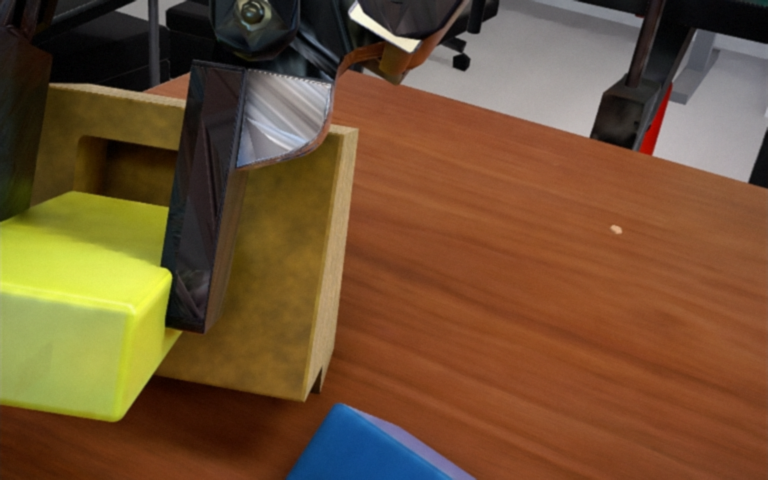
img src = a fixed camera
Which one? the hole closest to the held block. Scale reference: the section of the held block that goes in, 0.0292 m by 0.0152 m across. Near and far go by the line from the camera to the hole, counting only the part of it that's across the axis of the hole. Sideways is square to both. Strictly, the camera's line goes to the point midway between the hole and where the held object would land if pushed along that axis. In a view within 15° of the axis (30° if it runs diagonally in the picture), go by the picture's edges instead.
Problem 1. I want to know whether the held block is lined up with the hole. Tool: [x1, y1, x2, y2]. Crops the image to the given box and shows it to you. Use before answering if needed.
[0, 50, 380, 430]
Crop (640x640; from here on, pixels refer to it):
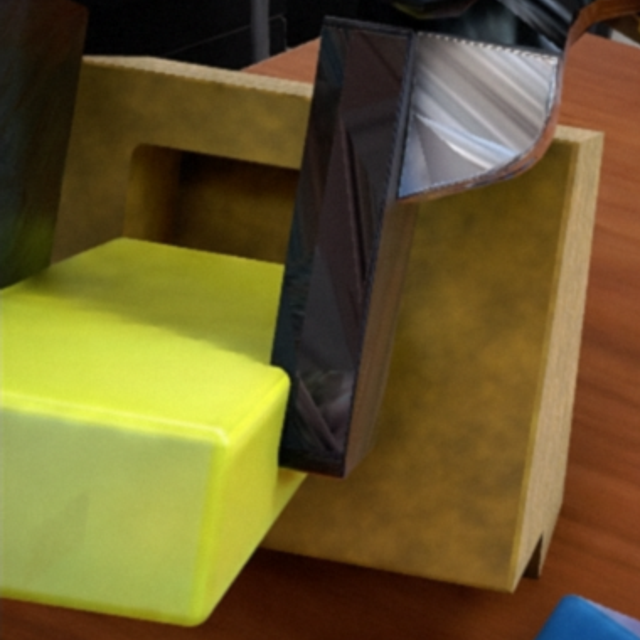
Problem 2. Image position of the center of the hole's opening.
(262, 246)
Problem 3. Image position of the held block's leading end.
(238, 322)
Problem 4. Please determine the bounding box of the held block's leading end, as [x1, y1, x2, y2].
[99, 233, 379, 410]
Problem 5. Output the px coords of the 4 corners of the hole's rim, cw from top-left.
(130, 140), (413, 188), (392, 351), (115, 302)
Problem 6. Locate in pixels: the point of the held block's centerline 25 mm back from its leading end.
(165, 379)
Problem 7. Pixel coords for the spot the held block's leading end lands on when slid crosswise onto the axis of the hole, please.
(247, 251)
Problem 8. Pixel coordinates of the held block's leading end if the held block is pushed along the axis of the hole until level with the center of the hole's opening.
(253, 315)
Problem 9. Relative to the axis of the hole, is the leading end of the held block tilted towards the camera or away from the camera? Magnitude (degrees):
5° away
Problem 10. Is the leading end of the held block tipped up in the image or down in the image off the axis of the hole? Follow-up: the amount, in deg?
4° up
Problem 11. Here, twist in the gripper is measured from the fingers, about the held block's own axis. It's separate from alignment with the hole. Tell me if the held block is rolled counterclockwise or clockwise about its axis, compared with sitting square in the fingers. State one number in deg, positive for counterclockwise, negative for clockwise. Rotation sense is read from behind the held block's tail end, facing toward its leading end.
0
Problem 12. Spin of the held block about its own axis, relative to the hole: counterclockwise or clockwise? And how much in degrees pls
1° clockwise
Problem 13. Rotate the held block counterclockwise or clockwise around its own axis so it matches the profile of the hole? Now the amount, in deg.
1° counterclockwise
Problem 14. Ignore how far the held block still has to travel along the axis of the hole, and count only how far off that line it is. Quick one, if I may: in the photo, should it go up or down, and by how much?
Up, 6.7 mm
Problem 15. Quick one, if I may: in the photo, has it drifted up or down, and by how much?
Down, 6.7 mm
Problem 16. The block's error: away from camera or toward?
Away from the camera.
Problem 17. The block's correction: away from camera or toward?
Toward the camera.
